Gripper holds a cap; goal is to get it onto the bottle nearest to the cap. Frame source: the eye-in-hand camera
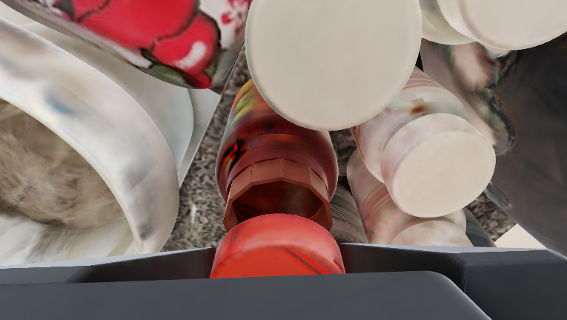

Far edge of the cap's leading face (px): (279, 305)
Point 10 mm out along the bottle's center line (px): (278, 242)
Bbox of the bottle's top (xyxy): [223, 178, 332, 261]
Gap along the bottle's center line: 9 mm
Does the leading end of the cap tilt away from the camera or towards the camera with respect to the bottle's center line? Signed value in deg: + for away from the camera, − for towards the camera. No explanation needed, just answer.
3
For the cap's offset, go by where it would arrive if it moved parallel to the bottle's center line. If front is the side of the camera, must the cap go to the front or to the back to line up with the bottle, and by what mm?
To the front, 11 mm.
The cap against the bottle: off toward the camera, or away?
away
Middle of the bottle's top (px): (278, 223)
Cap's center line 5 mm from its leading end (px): (278, 273)
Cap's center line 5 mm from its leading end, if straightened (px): (278, 273)
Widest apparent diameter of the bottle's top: 108 px
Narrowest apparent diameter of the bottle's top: 83 px
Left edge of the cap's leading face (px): (214, 264)
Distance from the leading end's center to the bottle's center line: 11 mm
